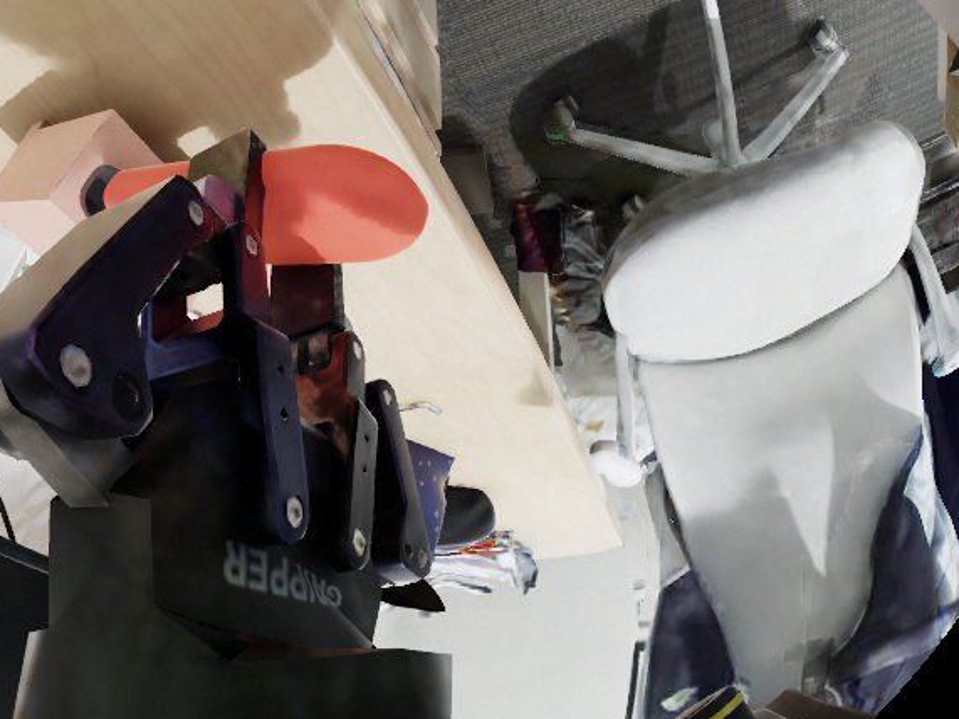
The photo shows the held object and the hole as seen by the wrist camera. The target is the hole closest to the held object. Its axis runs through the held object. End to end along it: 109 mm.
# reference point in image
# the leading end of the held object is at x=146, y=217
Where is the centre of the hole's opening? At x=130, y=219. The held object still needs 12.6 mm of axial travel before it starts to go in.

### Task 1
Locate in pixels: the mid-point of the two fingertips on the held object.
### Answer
x=269, y=195

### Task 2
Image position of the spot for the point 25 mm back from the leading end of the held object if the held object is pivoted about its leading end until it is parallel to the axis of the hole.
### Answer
x=192, y=216

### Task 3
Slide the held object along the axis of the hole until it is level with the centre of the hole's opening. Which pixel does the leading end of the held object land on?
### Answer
x=126, y=218

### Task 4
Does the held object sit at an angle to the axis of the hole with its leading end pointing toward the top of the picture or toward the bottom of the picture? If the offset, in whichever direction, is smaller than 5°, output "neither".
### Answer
neither

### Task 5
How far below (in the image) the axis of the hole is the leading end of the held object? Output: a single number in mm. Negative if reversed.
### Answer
-1

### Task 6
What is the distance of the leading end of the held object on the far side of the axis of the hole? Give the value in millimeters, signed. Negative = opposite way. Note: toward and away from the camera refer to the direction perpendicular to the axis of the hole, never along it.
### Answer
-2
